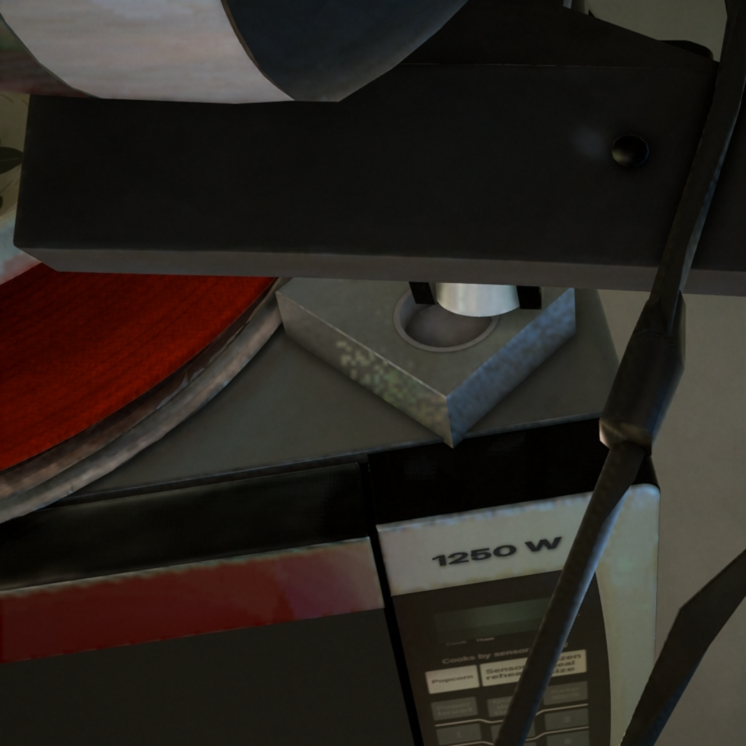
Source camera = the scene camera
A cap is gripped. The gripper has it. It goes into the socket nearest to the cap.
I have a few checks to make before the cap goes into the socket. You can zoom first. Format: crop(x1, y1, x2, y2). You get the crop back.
crop(330, 140, 630, 440)
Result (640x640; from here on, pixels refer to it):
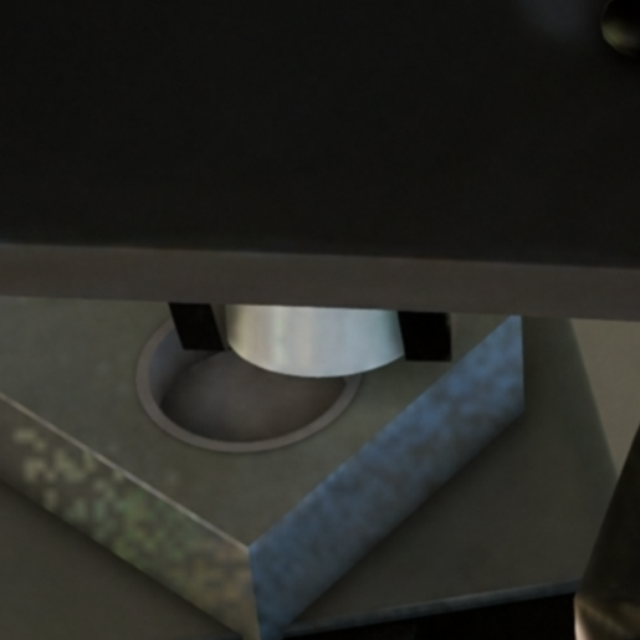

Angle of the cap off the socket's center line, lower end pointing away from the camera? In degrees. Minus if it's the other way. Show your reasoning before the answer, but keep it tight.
Lower end at (324, 330)
10 mm back along its center line: (322, 271)
If it were straight, that would be at (319, 282)
The difference has a component of 12.2 px farther from the camera
At about 4.65 px/mm, that's 12.2 / 4.65 = 2.6 mm
Its top leans asin(2.6 / 10) = 15° that way, so its lower end points closer to the camera
Answer: -15

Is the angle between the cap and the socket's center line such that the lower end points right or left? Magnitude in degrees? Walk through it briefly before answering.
Lower end at (324, 330)
10 mm back along its center line: (322, 271)
If it were straight, that would be at (319, 282)
The difference has a component of 4.2 px right
At about 6.8 px/mm, that's 4.2 / 6.8 = 0.6 mm
Its top leans asin(0.6 / 10) = 3° that way, so its lower end points left
Answer: 3 degrees left

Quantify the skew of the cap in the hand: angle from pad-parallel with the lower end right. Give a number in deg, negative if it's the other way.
0

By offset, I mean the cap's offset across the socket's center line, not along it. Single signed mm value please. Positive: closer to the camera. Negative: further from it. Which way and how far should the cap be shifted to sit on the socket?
-2.7

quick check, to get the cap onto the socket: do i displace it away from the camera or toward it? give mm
away from the camera, 2.7 mm

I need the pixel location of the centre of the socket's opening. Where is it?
(249, 368)

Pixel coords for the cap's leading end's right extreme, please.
(424, 324)

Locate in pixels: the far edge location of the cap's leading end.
(316, 283)

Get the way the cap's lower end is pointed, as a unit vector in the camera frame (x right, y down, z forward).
[0.07, 0.85, 0.53]

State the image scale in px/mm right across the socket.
6.6

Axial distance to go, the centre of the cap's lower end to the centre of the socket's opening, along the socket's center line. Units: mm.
8.8 mm

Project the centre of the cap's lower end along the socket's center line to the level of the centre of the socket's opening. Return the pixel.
(328, 372)
